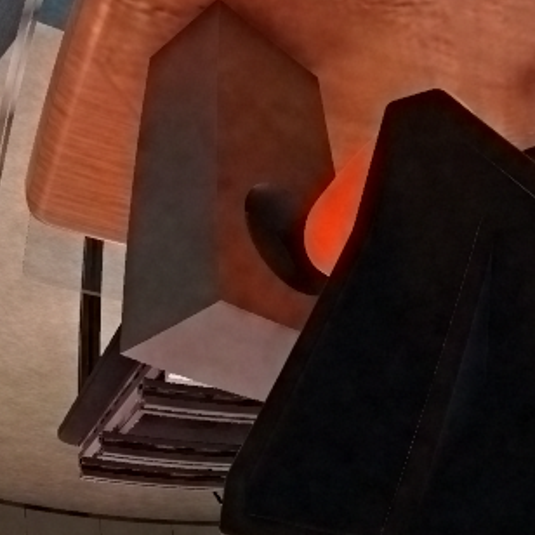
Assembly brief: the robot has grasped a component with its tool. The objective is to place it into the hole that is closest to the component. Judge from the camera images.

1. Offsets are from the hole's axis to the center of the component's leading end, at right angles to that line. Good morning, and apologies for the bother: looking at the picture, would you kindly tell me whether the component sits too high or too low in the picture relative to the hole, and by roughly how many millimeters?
Too low, by 5.7 mm
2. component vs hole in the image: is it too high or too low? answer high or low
low
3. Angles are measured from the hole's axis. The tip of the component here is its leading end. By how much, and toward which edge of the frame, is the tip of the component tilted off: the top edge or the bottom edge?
3° toward the top edge
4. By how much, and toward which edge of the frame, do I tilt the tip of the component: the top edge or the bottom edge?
3° toward the bottom edge
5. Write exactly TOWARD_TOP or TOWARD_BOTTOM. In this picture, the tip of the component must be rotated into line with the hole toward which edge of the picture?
TOWARD_BOTTOM
